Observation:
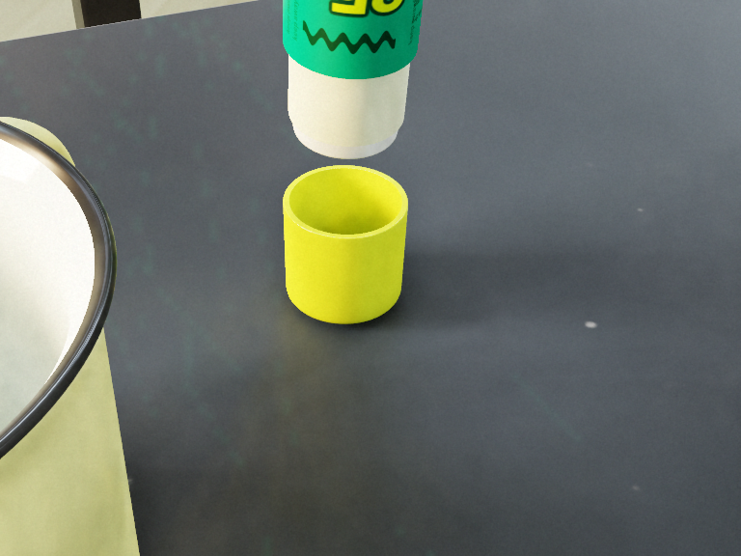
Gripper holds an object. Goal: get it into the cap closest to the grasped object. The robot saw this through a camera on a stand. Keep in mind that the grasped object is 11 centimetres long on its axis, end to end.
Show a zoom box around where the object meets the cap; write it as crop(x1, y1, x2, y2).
crop(230, 0, 560, 330)
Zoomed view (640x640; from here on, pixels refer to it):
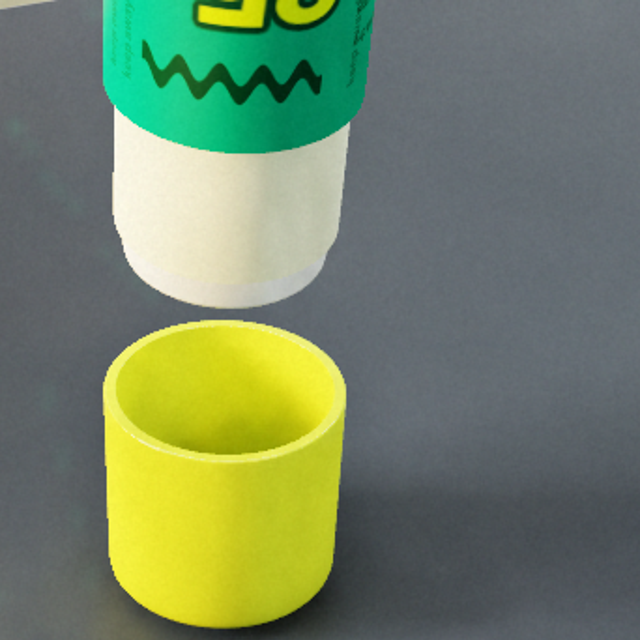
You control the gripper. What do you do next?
Tilt the object's back end 5° away from the viewer, pivoting on its leading end. Shift the object 3.8 mm toward the viewer. Then slide it straight in.
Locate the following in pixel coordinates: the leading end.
(224, 248)
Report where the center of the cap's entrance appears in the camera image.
(225, 387)
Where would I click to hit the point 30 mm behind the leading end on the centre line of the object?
(237, 28)
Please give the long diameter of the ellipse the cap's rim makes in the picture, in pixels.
219 px
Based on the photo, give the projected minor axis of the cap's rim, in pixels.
129 px
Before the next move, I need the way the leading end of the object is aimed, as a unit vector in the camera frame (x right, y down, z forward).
[-0.06, 0.70, 0.71]
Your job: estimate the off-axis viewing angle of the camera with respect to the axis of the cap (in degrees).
54°
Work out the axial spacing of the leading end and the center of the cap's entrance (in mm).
18.2 mm
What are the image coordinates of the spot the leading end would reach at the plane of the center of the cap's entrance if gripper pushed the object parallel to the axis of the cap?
(222, 370)
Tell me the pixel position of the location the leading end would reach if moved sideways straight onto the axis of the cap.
(227, 264)
